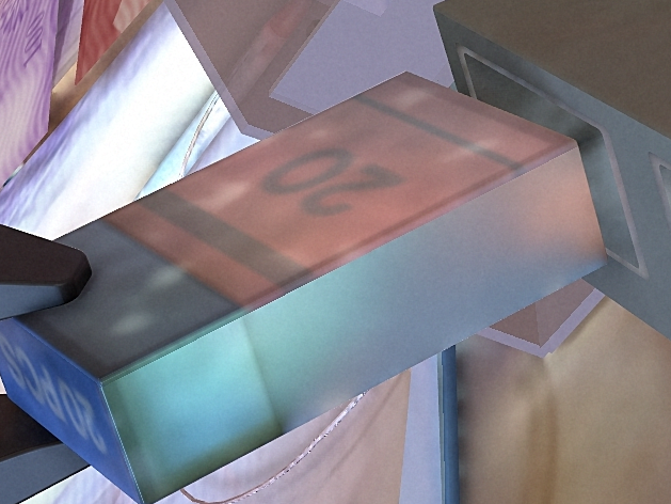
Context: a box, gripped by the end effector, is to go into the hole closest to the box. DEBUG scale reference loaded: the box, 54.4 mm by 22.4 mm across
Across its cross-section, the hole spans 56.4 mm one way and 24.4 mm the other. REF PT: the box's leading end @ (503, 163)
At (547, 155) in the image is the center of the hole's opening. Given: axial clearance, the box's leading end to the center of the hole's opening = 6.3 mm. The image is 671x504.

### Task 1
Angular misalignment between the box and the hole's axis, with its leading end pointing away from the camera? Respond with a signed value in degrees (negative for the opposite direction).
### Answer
8
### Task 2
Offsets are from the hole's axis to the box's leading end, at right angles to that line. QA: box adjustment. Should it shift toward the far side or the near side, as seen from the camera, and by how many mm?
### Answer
Near side, 3.9 mm
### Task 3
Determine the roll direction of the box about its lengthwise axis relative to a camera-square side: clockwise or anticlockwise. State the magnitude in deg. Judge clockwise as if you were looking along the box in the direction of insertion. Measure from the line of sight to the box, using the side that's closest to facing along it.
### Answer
26 degrees clockwise
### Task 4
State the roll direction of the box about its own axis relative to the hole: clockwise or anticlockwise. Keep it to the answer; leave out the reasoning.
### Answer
Clockwise
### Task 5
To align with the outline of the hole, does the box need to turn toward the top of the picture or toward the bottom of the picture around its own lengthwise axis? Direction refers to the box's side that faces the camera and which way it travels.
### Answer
Up
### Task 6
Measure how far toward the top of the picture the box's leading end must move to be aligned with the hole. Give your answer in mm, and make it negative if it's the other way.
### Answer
-1.8
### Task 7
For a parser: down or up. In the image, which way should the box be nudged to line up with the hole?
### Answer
down
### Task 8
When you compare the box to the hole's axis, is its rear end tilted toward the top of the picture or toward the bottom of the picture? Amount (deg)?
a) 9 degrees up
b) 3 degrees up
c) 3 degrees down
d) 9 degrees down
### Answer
c
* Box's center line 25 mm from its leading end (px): (376, 226)
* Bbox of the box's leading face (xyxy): [404, 69, 610, 264]
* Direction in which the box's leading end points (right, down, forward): [0.83, -0.42, 0.36]
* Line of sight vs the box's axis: 66 degrees
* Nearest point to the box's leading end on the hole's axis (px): (513, 170)
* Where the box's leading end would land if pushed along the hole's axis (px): (536, 148)
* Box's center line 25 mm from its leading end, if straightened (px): (367, 221)
